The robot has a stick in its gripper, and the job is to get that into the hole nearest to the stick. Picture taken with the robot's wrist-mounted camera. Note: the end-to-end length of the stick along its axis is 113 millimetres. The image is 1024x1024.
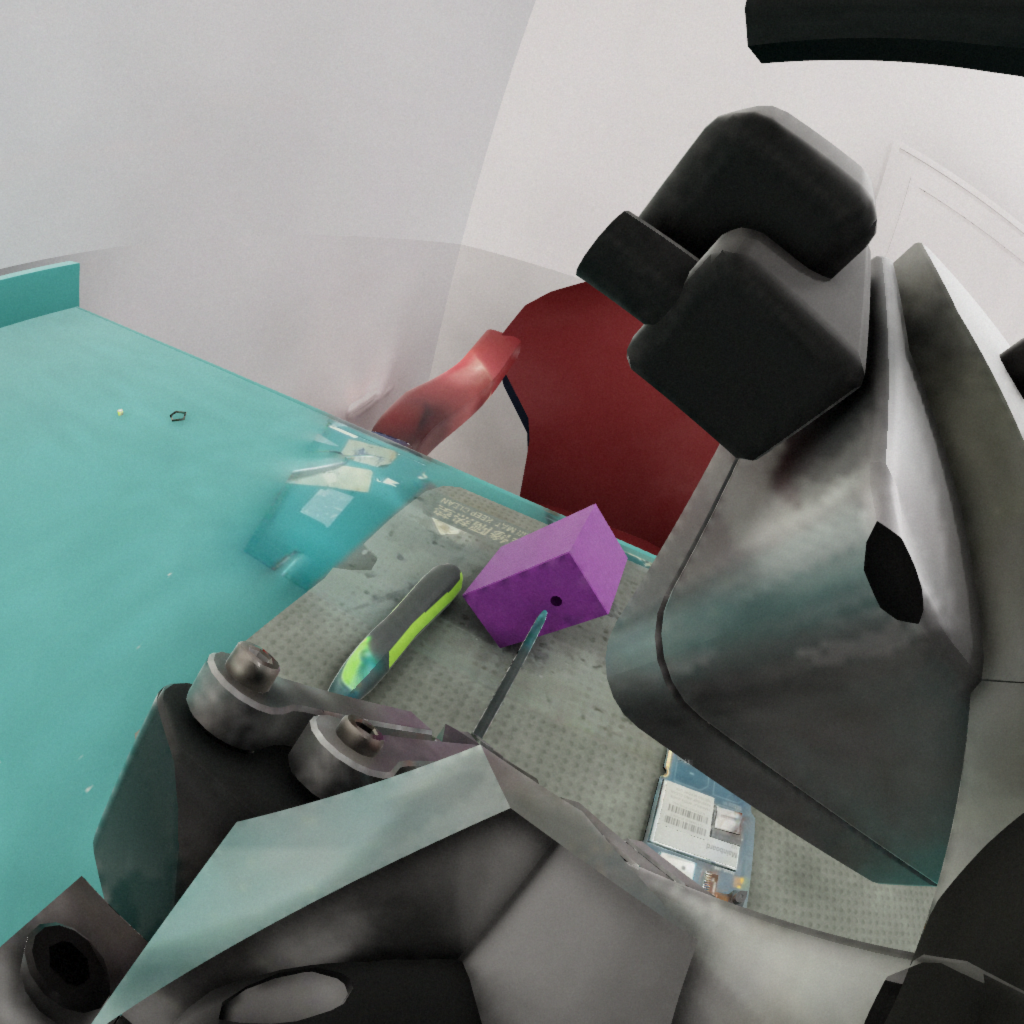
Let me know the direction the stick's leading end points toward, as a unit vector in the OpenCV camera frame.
[0.40, -0.55, 0.73]
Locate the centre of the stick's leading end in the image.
(545, 611)
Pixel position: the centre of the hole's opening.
(556, 601)
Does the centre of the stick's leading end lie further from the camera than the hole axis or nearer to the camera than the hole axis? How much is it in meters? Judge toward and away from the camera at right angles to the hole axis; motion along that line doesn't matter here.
Further, 0.0021 m
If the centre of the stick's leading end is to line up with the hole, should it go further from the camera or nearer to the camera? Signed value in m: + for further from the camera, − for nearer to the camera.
-0.0021
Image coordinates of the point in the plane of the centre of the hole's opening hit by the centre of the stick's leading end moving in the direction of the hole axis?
(549, 602)
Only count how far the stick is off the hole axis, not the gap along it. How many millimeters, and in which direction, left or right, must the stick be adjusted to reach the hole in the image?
1.9 mm, right
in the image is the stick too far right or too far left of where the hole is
too far left
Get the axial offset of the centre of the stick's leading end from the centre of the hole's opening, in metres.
0.0065 m
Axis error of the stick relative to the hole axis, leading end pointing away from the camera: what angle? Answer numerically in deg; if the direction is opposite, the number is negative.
-10
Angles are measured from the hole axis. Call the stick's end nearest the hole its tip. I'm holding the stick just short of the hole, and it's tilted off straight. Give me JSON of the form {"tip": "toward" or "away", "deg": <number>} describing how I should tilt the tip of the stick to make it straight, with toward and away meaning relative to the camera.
{"tip": "away", "deg": 10}
